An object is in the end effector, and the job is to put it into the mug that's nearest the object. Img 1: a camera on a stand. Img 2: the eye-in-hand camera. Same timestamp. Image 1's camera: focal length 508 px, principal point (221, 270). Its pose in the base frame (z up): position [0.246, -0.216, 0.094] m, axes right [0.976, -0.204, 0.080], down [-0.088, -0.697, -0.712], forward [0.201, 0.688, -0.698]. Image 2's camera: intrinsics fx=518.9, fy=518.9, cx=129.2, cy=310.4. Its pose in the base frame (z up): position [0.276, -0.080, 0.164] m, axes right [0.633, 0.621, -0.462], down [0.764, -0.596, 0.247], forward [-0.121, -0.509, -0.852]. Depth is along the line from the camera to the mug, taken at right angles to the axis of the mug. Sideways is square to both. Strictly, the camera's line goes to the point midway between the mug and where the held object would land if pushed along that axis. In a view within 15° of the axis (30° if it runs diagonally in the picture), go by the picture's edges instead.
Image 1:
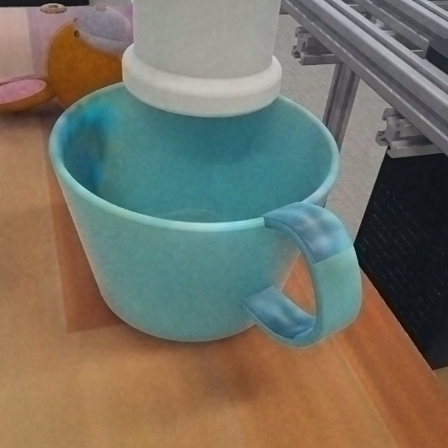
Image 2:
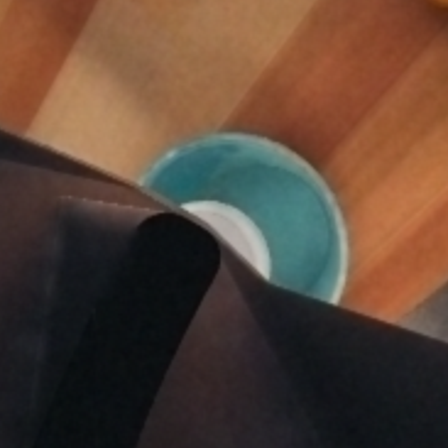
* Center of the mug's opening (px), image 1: (197, 135)
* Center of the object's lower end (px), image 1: (201, 84)
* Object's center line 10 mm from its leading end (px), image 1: (205, 29)
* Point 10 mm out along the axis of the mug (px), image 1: (200, 89)
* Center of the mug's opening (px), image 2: (220, 257)
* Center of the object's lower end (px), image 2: (206, 265)
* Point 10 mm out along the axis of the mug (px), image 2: (207, 264)
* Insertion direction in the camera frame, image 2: [0.46, -0.25, 0.85]
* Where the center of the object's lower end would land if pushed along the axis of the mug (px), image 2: (220, 258)
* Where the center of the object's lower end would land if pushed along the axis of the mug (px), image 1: (198, 136)
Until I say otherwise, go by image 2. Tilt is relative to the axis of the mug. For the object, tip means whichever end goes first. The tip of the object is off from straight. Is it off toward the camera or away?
away
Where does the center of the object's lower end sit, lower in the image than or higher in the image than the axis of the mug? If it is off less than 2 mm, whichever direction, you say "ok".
ok
